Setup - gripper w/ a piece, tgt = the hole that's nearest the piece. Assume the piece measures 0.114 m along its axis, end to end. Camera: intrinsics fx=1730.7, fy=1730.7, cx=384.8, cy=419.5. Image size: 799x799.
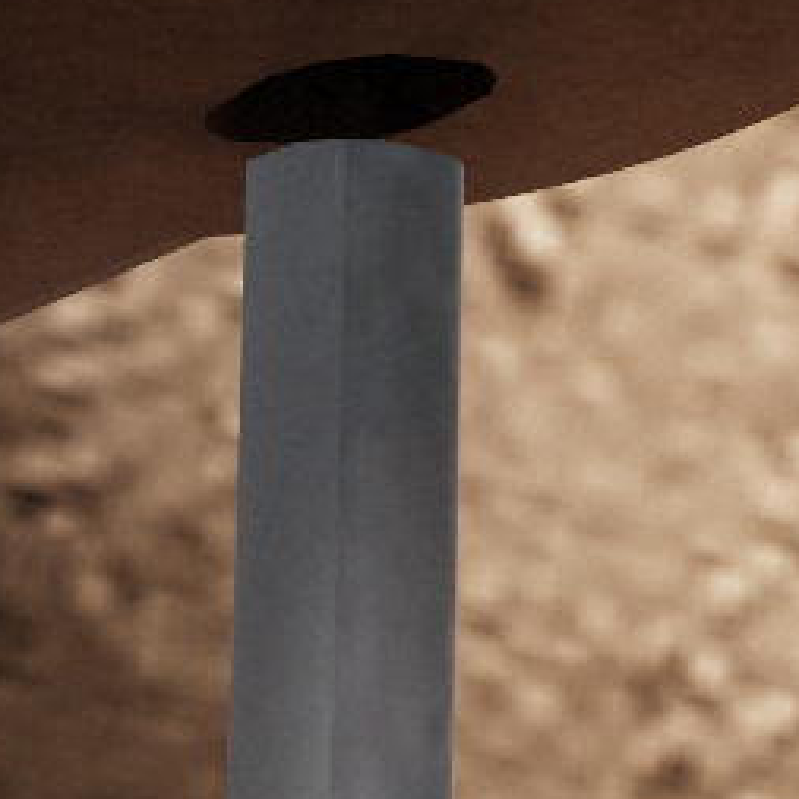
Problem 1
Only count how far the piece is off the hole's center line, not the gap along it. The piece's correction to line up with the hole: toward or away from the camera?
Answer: Toward
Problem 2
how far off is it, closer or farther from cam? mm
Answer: farther, 3.3 mm
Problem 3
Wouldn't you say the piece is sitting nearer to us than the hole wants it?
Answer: No
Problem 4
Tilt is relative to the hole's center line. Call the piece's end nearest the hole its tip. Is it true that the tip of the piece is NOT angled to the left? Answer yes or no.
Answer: yes
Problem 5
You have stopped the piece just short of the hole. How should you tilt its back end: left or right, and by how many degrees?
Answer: Right, 9°
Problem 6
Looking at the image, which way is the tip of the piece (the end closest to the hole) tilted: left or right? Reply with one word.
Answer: right
